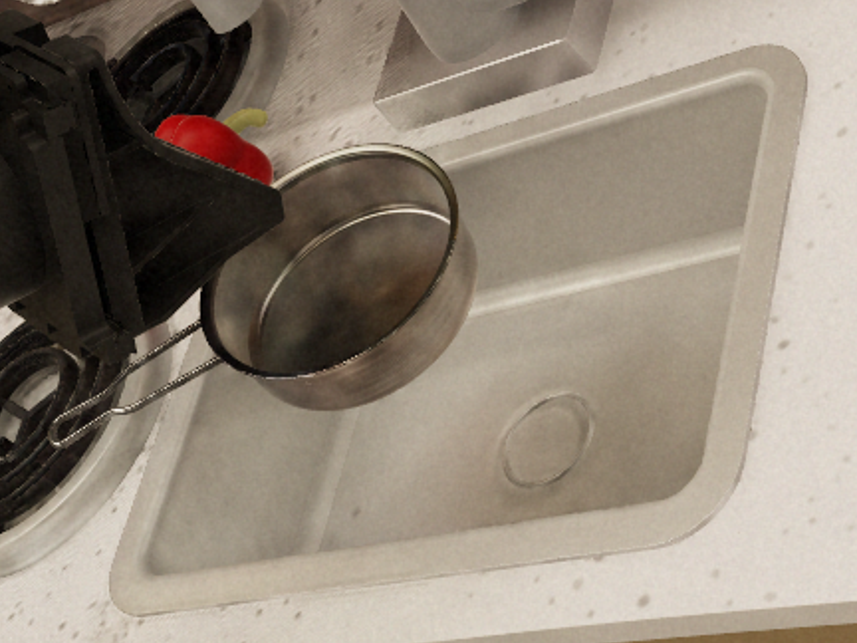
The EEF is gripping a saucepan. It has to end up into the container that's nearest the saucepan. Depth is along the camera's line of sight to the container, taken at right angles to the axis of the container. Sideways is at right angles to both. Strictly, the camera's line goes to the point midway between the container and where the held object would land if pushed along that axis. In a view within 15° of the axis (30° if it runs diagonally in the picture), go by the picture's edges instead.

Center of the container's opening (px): [434, 335]
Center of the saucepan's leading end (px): [365, 308]
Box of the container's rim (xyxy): [128, 63, 773, 581]
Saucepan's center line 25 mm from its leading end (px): [331, 264]
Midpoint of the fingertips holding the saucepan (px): [272, 199]
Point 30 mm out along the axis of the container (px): [379, 286]
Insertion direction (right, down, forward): [0.63, 0.55, 0.55]
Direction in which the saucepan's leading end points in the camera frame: [0.46, 0.59, 0.66]
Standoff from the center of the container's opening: 16.6 mm
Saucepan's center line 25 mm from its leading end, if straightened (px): [318, 267]
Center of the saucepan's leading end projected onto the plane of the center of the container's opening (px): [395, 334]
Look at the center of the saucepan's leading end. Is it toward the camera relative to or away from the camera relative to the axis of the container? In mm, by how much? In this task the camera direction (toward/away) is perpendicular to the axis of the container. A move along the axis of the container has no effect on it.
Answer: Away, 17.4 mm
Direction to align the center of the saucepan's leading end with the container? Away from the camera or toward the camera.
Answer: Toward
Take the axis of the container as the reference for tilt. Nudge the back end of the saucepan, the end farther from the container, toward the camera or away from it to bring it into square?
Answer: Away from it
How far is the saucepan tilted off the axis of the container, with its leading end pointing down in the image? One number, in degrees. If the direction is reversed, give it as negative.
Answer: 8
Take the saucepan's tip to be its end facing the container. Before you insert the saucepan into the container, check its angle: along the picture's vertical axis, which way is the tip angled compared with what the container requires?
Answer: Down
